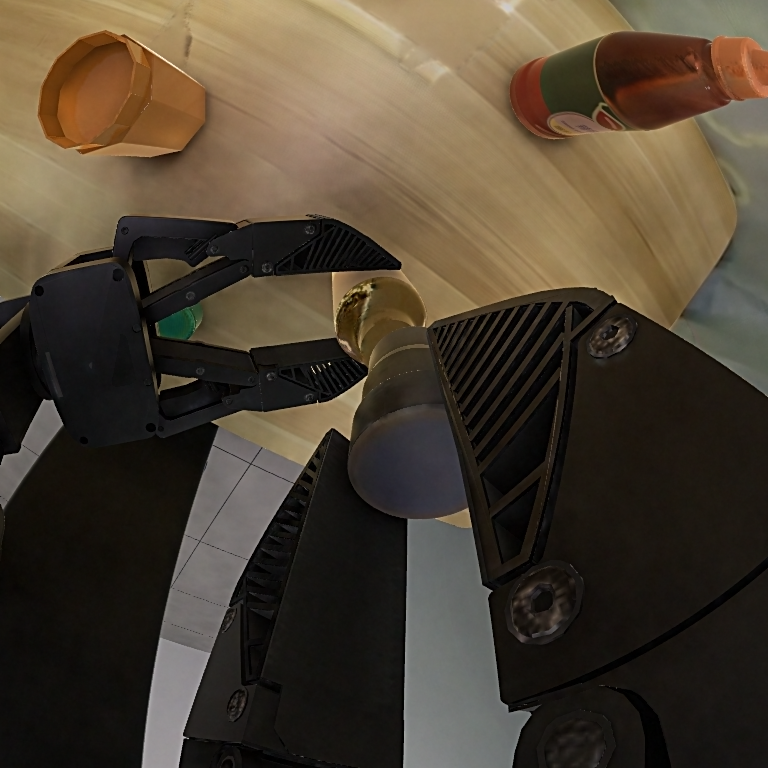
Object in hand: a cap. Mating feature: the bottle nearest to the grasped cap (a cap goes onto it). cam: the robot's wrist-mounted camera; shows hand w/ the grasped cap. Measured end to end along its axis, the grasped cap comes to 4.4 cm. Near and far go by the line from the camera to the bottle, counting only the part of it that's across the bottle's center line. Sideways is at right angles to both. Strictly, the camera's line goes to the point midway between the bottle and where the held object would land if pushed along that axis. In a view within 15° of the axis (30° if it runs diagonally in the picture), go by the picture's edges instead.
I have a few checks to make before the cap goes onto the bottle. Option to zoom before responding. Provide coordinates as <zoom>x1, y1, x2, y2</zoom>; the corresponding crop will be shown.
<zoom>270, 220, 590, 540</zoom>
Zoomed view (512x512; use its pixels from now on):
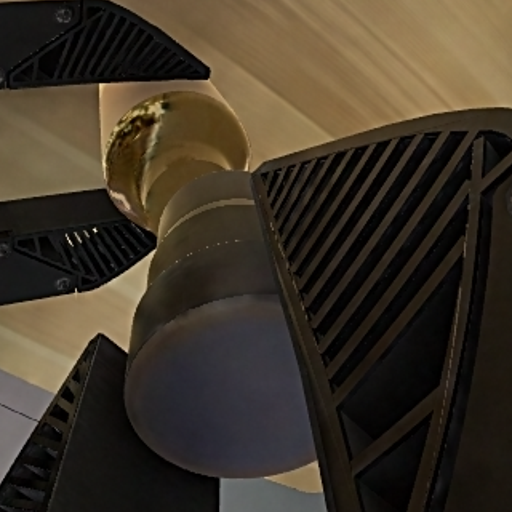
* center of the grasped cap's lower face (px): (229, 234)
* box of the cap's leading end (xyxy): [158, 168, 299, 292]
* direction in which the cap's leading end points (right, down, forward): [-0.01, -0.51, 0.86]
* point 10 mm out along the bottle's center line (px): (200, 223)
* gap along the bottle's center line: 39 mm
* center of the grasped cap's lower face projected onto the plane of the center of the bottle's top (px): (197, 161)
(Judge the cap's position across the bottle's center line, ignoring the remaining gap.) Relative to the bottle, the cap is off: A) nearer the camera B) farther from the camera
A
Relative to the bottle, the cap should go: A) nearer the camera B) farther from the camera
B
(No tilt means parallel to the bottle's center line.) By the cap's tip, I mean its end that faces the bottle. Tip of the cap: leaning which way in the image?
Right
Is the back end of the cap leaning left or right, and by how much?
Left, 7.0°
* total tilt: 7.5°
